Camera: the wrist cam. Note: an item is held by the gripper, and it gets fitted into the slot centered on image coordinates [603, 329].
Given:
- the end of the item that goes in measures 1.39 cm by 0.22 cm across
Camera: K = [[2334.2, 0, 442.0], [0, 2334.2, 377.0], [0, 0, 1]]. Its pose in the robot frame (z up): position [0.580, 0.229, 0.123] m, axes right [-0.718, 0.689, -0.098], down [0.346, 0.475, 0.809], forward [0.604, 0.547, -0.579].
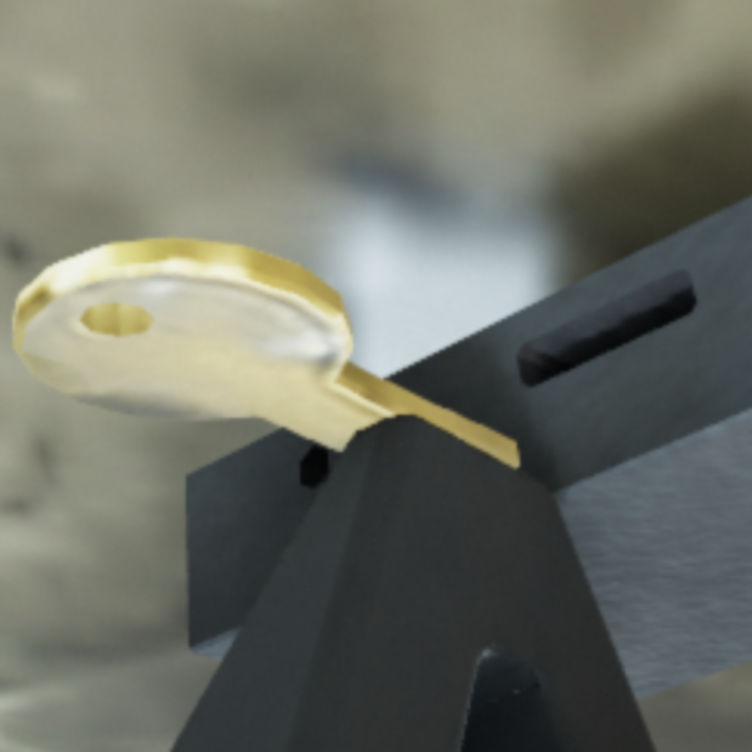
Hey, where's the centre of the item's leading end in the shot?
(485, 471)
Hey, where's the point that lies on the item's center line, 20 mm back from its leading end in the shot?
(252, 367)
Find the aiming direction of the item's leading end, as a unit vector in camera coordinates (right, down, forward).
[0.69, 0.33, 0.65]
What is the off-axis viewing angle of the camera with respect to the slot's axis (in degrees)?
45
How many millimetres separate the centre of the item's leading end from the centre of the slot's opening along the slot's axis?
5.1 mm
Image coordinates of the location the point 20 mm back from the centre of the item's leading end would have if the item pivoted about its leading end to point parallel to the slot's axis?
(250, 385)
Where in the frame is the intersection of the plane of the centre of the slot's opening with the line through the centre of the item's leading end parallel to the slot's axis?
(539, 490)
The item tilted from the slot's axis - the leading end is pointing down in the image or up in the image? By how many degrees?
3° down
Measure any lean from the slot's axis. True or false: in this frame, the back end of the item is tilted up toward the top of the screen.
True
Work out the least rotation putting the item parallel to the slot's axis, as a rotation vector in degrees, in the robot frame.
[-3, 0, 1]
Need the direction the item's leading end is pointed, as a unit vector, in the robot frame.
[0.01, 0.98, -0.18]
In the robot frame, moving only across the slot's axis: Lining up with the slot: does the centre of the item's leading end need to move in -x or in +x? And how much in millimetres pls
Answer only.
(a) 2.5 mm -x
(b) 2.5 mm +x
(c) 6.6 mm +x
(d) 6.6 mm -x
d
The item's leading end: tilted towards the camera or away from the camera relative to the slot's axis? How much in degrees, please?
1° towards
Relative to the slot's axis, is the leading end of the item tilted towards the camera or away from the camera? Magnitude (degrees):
1° towards
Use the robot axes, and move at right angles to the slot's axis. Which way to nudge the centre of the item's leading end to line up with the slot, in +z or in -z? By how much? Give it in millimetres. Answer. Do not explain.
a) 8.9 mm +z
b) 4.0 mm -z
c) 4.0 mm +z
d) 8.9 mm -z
d
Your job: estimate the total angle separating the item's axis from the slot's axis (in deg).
3
